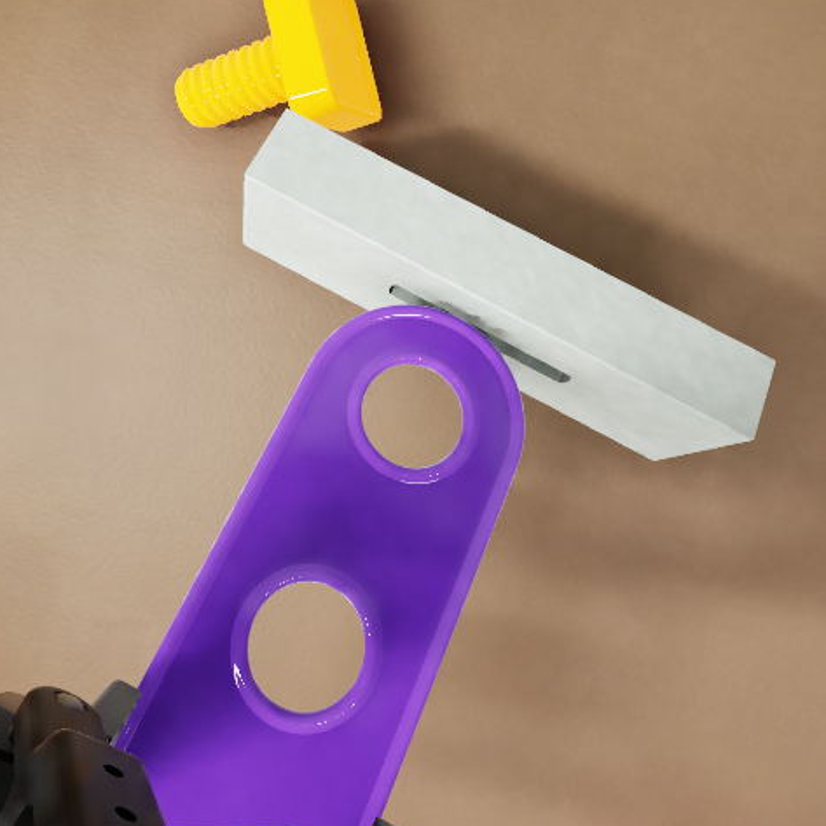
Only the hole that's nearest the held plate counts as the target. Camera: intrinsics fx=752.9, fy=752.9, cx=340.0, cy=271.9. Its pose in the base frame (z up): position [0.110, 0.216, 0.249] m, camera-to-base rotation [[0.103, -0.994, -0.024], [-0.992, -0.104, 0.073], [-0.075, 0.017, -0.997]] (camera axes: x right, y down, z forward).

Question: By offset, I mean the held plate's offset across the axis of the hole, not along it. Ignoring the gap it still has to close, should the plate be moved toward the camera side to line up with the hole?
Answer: No

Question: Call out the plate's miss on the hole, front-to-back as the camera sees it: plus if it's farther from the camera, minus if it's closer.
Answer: -10.4 mm

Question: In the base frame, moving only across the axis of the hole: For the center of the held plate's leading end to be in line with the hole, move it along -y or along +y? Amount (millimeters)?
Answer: 5.5 mm -y

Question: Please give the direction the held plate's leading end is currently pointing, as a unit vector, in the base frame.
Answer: [0.85, -0.33, -0.42]

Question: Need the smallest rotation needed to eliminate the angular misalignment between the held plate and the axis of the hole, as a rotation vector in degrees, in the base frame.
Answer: [0, -1, 0]

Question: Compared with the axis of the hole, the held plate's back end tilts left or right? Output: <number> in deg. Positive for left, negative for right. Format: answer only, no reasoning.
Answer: 0

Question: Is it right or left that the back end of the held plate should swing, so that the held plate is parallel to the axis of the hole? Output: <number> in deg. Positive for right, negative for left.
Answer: 0

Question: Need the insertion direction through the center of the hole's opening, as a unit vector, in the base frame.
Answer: [0.85, -0.33, -0.41]

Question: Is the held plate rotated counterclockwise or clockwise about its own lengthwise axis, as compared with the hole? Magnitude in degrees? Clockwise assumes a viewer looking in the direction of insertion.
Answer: 0°

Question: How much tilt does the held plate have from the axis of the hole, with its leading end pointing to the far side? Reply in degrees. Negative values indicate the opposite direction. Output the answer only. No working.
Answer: 1

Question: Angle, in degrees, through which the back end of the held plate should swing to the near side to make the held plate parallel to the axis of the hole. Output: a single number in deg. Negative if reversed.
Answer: -1

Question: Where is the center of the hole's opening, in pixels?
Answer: (478, 334)

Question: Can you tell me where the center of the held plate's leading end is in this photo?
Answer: (457, 318)

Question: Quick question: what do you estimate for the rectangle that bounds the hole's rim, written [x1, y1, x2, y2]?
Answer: [386, 282, 574, 384]

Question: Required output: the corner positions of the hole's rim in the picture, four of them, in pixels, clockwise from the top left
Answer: (392, 282), (574, 378), (562, 384), (386, 292)

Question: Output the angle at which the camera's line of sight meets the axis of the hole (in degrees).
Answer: 68

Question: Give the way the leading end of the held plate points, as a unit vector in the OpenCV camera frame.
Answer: [0.45, -0.81, 0.37]

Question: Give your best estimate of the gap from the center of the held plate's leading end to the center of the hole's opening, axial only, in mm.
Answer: 2.7

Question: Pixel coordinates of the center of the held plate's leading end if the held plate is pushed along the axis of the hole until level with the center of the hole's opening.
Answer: (461, 309)
